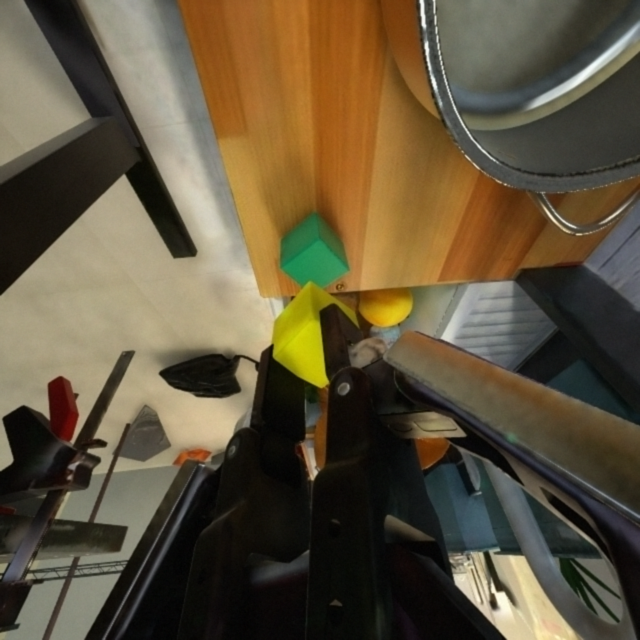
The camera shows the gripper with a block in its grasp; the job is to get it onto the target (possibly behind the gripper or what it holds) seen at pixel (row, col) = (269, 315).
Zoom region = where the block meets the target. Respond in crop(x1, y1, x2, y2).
crop(200, 180, 400, 380)
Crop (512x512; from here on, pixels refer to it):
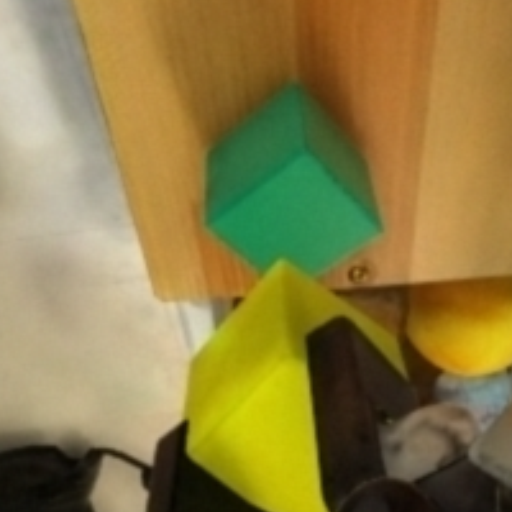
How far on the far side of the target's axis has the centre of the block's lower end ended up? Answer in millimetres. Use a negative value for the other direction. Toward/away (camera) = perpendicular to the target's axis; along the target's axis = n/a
3.8
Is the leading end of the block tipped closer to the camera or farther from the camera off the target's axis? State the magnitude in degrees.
12.6° farther
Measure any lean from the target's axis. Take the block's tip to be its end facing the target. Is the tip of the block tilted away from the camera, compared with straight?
Yes
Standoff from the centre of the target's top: 31.8 mm
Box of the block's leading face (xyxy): [188, 254, 398, 427]
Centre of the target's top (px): (295, 230)
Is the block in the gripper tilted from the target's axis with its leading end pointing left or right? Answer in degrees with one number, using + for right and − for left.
0.5
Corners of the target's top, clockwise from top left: (202, 226), (305, 147), (385, 233), (287, 297)
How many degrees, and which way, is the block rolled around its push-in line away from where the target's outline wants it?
10.8° counterclockwise.
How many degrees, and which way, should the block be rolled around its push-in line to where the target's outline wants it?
10.8° clockwise.
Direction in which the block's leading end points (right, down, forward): [-0.06, -0.59, 0.80]
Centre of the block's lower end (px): (293, 348)
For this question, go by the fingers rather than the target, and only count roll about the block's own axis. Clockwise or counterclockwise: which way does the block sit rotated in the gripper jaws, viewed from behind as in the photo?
Counterclockwise
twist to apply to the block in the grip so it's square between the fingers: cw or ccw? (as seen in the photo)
cw
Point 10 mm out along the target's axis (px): (298, 259)
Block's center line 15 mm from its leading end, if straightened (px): (298, 410)
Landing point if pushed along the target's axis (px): (284, 244)
